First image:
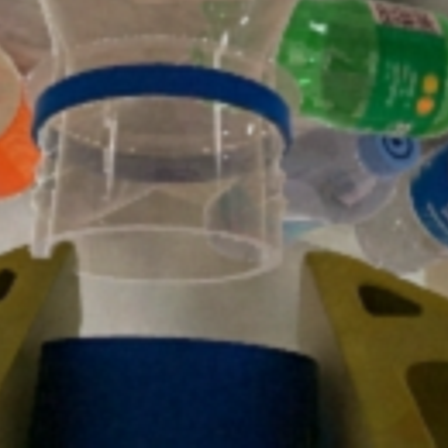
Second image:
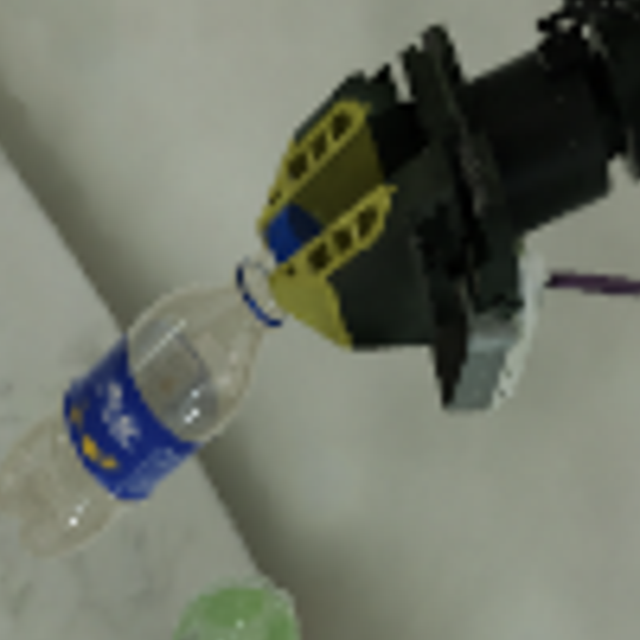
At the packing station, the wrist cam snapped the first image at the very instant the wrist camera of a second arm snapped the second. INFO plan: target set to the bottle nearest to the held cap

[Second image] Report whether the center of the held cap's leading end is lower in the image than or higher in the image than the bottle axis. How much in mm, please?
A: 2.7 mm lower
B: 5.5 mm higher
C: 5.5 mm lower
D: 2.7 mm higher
D
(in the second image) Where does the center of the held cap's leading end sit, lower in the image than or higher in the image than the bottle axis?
higher
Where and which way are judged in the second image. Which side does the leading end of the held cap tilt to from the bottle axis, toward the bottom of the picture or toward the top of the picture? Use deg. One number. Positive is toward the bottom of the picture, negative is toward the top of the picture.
0
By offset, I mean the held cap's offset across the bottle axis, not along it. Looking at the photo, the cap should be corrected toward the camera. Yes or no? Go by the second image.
No
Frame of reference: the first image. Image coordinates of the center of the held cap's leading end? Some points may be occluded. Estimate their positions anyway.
(173, 358)
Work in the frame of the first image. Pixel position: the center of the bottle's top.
(157, 260)
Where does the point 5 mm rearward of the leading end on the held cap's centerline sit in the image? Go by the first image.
(170, 420)
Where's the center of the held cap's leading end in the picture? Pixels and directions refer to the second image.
(289, 254)
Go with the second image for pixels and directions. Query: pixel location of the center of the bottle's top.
(283, 270)
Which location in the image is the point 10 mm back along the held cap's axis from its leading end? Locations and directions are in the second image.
(305, 236)
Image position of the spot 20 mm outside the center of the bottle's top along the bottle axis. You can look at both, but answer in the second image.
(316, 234)
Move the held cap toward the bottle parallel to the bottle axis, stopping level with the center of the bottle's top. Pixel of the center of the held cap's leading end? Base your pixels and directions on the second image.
(276, 268)
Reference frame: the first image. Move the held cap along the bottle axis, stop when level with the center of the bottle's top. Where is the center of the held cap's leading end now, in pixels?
(176, 271)
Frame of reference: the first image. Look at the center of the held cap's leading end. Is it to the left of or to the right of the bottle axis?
right
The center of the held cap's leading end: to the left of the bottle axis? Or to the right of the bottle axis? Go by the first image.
right
